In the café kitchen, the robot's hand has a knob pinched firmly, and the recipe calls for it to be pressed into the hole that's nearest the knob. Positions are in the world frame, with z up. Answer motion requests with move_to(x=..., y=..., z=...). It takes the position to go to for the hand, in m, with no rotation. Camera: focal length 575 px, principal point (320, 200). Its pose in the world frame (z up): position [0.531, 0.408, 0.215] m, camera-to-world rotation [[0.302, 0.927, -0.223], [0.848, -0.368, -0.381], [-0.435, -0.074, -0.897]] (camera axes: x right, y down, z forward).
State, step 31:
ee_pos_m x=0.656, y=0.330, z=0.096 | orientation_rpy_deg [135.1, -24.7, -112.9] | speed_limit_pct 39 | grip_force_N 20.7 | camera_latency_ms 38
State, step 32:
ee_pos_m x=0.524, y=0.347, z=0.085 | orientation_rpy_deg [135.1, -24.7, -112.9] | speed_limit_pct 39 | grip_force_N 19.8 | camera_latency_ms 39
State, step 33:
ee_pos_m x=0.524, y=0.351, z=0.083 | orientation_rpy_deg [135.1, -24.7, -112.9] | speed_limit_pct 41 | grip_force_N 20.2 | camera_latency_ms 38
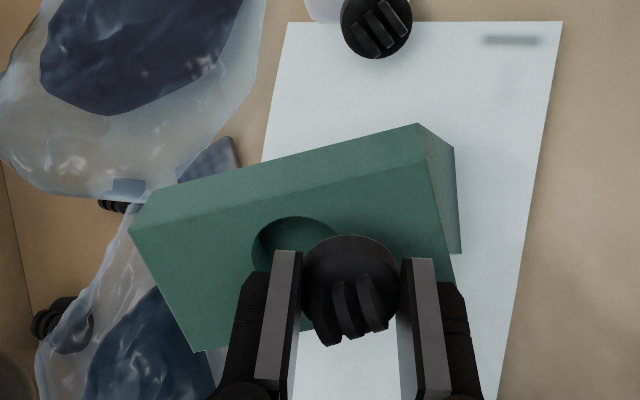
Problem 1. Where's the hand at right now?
x=0.524, y=0.351, z=0.083

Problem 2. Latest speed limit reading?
41%

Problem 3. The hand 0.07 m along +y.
move_to(x=0.524, y=0.421, z=0.083)

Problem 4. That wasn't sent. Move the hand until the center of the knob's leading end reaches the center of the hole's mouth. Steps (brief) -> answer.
Now at x=0.524, y=0.351, z=0.083
Move by x=-0.010, y=-0.015, z=-0.005
x: 0.524 - 0.010 = 0.514
y: 0.351 - 0.015 = 0.336
z: 0.083 - 0.005 = 0.078
So: move_to(x=0.514, y=0.336, z=0.078)
